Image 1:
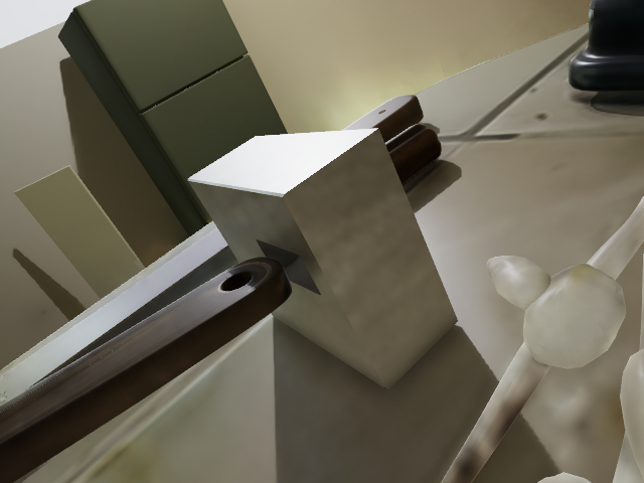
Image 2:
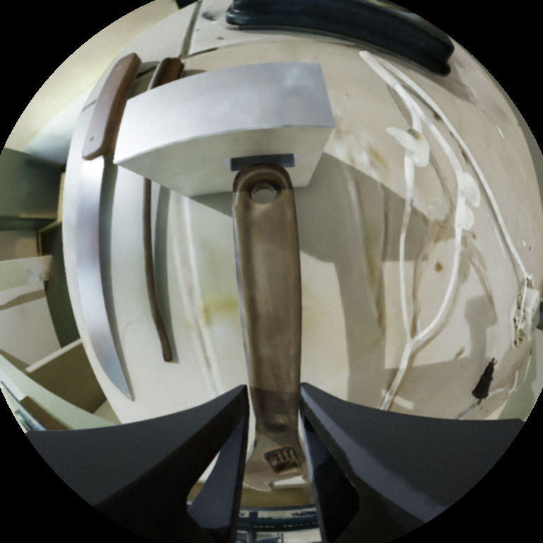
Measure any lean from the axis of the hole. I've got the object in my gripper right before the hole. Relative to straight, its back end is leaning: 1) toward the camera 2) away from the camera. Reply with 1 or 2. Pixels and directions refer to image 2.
1
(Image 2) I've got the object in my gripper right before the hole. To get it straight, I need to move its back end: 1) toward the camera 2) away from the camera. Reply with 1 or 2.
2
